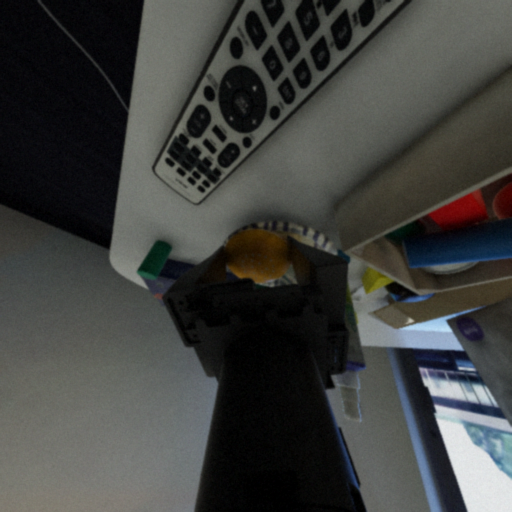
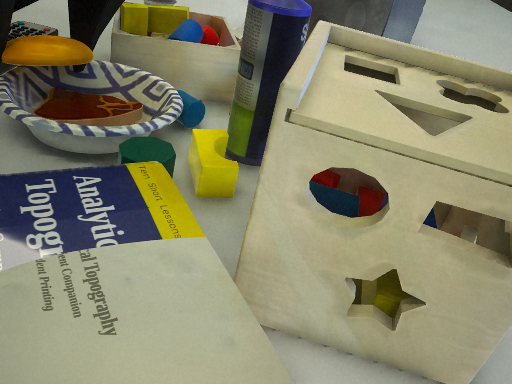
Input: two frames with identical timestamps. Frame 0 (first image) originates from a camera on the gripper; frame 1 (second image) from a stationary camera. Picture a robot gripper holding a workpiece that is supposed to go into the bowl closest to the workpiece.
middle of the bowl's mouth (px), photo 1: (275,265)
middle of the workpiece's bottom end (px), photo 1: (257,255)
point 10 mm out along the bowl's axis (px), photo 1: (275,271)
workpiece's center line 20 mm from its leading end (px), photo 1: (255,267)
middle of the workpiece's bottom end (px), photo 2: (47,62)
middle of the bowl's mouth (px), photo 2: (93,89)
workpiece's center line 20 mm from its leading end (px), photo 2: (44,37)
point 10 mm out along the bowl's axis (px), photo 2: (93,78)
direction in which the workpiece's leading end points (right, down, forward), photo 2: [-0.04, 0.94, 0.35]
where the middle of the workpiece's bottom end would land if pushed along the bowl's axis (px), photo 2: (47,75)
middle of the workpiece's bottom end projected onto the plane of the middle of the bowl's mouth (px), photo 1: (258,246)
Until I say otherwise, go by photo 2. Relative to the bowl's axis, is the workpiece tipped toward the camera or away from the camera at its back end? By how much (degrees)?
away, 15 degrees
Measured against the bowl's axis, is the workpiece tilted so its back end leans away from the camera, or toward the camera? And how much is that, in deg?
away, 15 degrees
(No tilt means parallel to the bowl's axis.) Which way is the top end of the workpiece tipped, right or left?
It's tipped left.
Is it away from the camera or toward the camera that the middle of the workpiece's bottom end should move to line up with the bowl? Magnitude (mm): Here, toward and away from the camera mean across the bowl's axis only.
toward, 24.3 mm
